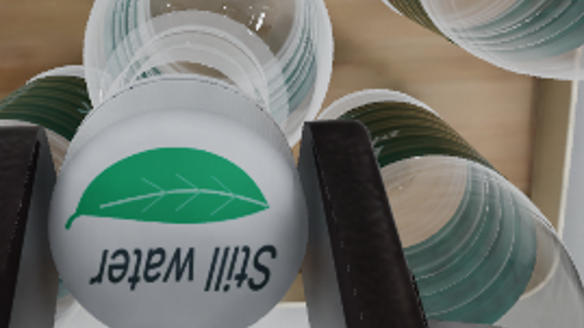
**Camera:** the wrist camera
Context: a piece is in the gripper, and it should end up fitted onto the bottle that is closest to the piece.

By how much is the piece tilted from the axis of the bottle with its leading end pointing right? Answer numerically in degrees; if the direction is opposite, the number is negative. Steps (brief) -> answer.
Leading end at [179, 186]
10 mm back along its center line: [178, 216]
If it were straight, that would be at [172, 214]
The difference has a component of 6.4 px right
At about 7.9 px/mm, that's 6.4 / 7.9 = 0.8 mm
Its tail end leans asin(0.8 / 10) = 5° that way, so its leading end points left
So: -5

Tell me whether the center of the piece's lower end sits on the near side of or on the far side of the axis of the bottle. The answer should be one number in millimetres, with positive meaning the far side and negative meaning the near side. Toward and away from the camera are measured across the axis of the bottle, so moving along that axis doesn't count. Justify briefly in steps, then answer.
Leading end at [179, 186], bottle at [183, 135]
Gap along the axis ≈ 5.2 mm
Pushed straight on, it lands at [182, 173]
Its miss has a component of 37.4 px to the far side
Scale that way ≈ 6.46 px/mm
Offset = 37.4 / 6.46 = 5.8 mm
So: 5.8

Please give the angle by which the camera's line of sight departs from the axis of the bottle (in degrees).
17
